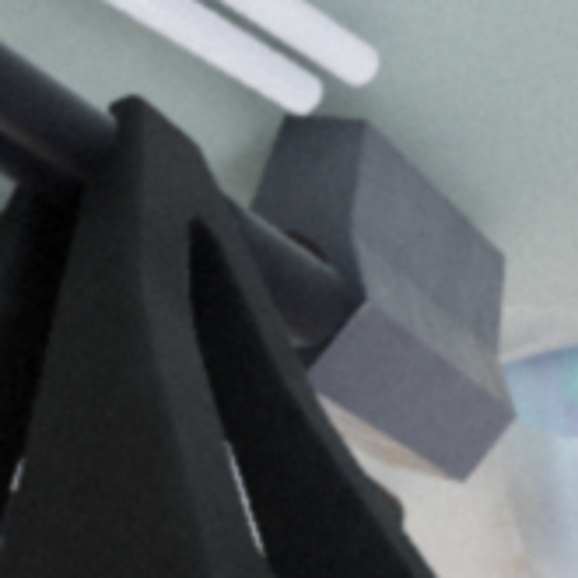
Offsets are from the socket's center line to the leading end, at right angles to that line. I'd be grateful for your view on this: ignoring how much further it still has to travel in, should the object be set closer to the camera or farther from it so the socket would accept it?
farther

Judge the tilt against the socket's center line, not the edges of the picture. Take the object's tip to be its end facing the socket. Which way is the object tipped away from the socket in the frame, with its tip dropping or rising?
rising

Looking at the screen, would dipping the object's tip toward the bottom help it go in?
Yes
